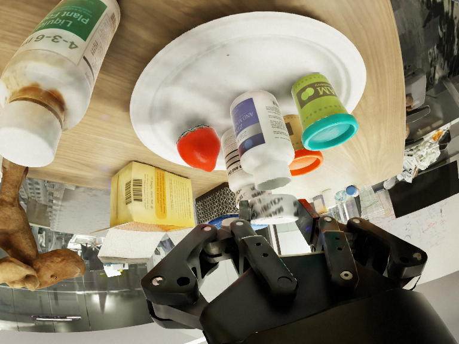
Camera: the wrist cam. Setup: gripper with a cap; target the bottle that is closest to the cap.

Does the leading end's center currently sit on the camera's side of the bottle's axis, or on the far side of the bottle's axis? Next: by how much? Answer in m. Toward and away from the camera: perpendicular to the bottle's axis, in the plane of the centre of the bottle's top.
Unclear from this view: probably between 0.0040 m to the camera's side and 0.0090 m to the far side. A closer look or another angle would help.

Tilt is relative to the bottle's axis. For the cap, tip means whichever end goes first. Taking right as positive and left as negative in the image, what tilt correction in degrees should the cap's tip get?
-8°

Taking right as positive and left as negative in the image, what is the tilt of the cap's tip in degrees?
8°
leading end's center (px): [272, 199]
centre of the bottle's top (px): [274, 184]
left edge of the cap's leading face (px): [249, 201]
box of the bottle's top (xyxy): [255, 176, 292, 190]
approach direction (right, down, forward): [-0.15, -0.91, 0.37]
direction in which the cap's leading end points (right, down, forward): [-0.01, -0.93, 0.35]
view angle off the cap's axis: 77 degrees
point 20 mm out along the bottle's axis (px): [279, 208]
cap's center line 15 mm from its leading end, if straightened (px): [276, 217]
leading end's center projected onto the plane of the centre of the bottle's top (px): [269, 185]
